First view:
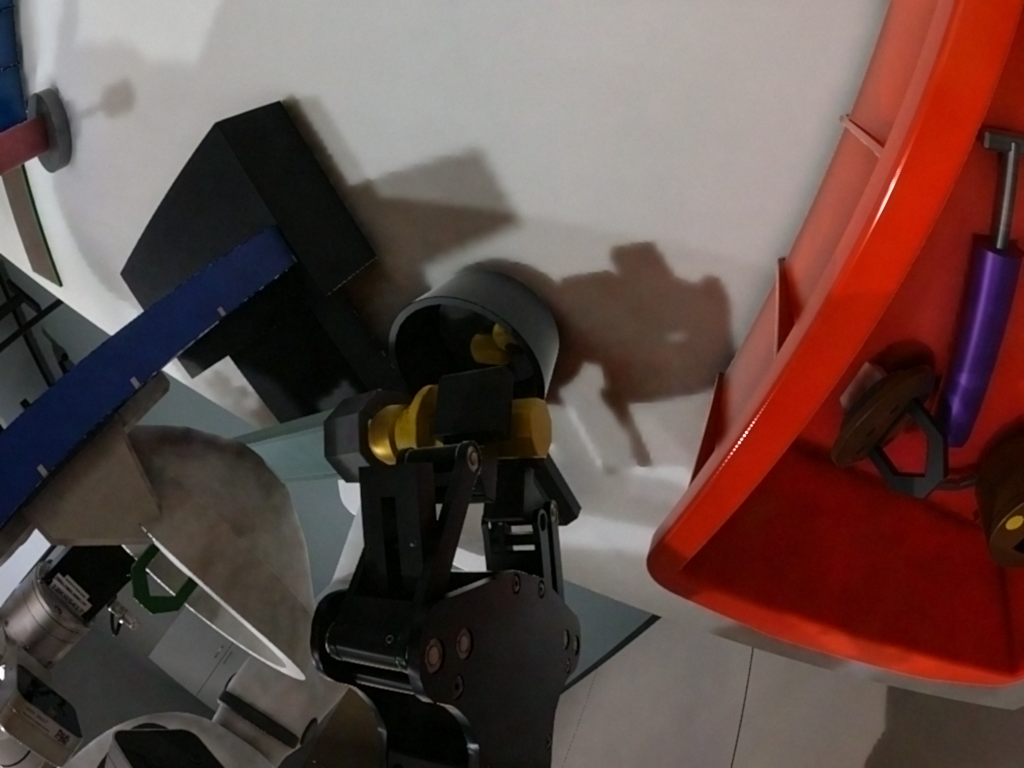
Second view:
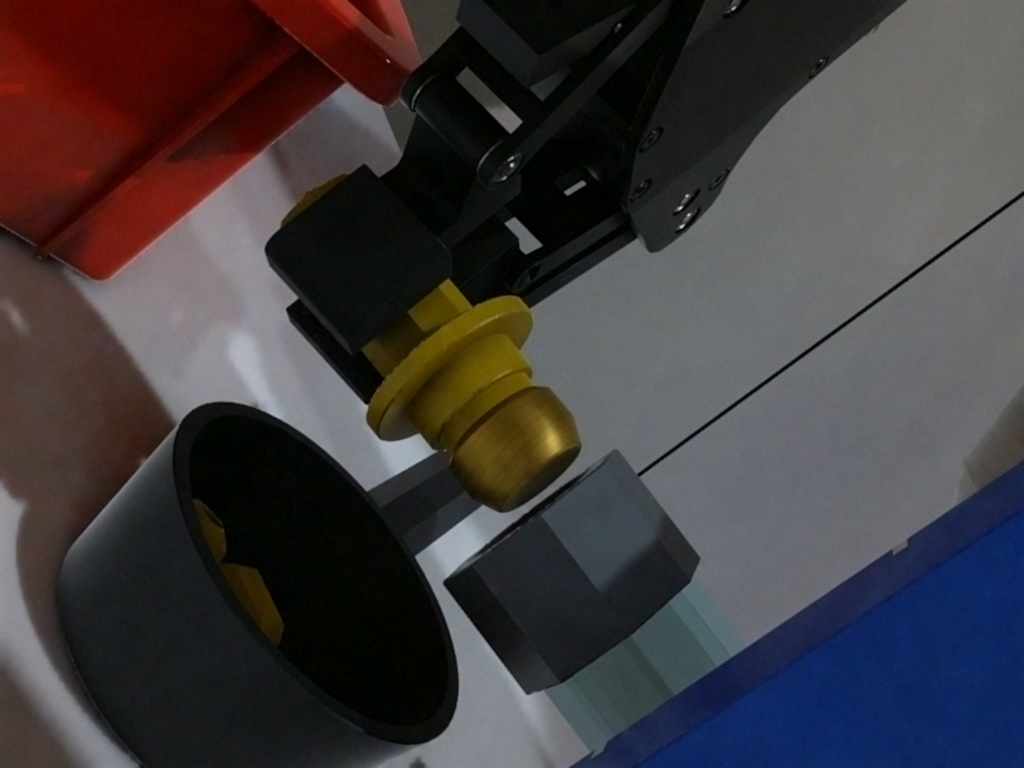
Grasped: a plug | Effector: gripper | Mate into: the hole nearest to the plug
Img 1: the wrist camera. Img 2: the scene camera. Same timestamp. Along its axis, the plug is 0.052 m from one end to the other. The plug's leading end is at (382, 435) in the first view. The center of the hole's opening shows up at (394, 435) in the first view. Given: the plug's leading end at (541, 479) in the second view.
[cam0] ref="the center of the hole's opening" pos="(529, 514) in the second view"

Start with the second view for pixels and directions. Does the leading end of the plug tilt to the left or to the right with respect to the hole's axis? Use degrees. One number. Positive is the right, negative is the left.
2
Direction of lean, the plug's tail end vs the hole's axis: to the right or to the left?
Left
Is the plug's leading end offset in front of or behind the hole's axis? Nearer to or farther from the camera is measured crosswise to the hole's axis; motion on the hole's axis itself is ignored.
In front
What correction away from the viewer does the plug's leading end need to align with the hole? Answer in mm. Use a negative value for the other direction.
6.0
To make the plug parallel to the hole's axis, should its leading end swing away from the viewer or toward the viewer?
Away
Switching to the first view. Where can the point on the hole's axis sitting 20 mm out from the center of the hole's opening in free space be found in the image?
(437, 426)
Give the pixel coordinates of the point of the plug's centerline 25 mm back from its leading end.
(452, 432)
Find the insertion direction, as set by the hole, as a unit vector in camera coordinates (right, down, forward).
[-0.80, 0.19, 0.57]
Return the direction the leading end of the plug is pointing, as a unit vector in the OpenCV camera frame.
[-0.91, 0.09, 0.40]
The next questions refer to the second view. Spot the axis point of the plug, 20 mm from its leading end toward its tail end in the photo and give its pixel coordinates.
(453, 372)
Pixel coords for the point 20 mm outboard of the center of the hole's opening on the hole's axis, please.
(444, 402)
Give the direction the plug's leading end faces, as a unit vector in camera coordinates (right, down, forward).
[0.62, 0.74, -0.26]
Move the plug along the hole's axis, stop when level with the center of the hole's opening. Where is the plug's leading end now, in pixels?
(555, 497)
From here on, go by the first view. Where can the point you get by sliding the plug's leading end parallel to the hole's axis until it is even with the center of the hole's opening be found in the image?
(376, 437)
